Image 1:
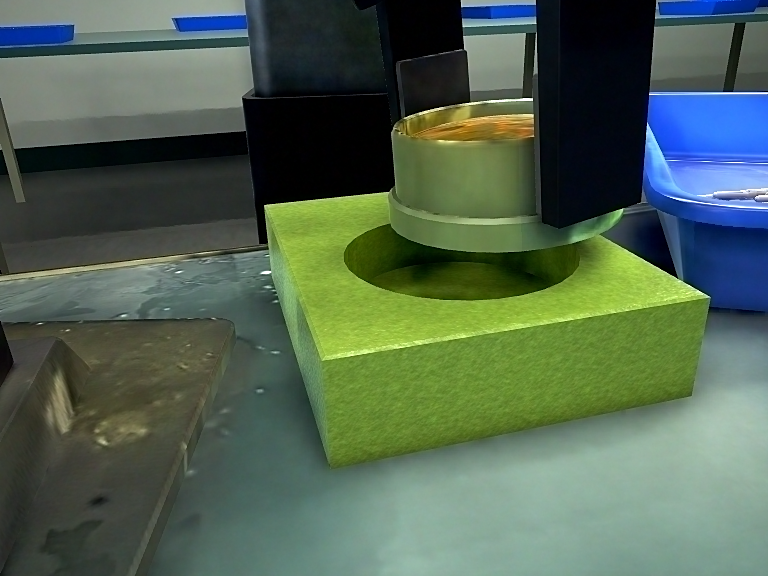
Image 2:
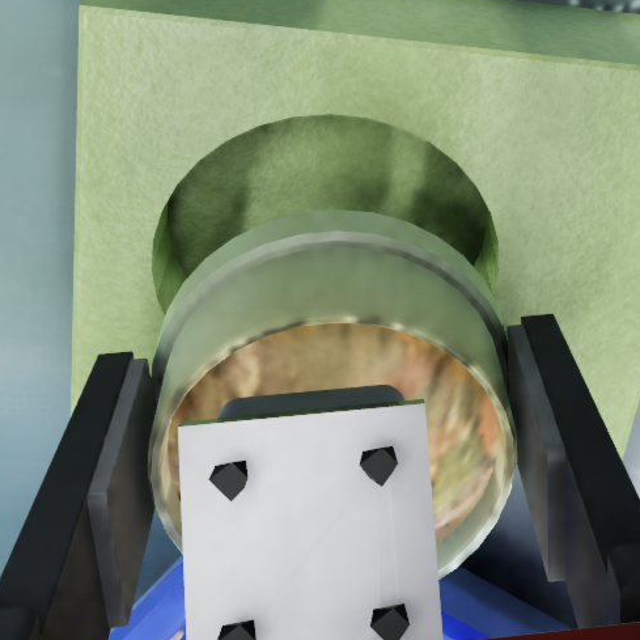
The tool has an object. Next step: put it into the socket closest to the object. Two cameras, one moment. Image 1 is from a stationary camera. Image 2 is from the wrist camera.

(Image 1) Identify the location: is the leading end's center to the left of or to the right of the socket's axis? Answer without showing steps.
Right

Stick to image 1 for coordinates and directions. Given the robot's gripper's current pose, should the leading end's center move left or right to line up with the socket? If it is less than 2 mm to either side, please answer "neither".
Left

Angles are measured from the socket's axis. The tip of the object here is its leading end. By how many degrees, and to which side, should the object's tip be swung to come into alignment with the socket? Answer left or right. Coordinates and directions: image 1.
4 degrees, left

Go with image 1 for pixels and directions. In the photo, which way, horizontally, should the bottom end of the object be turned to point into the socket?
Left

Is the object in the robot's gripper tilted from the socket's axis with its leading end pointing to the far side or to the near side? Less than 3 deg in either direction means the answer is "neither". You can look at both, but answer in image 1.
neither

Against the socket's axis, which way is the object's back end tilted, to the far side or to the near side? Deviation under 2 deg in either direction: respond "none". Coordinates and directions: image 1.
none

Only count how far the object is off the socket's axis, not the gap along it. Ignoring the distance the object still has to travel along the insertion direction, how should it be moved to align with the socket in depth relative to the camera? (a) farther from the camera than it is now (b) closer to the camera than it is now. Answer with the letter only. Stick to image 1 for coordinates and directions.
b

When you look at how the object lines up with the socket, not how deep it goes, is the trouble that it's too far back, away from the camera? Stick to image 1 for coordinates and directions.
Yes
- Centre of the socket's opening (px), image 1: (459, 250)
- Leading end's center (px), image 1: (502, 213)
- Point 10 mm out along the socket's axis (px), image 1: (459, 221)
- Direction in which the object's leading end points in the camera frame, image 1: [0.10, 0.91, 0.41]
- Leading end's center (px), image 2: (334, 361)
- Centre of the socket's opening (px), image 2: (327, 269)
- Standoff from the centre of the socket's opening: 9.6 mm
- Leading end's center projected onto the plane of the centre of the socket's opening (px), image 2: (334, 331)
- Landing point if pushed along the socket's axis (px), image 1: (501, 241)

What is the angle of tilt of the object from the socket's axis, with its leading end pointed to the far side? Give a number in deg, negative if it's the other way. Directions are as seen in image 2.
4

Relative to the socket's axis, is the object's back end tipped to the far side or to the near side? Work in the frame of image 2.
Near side
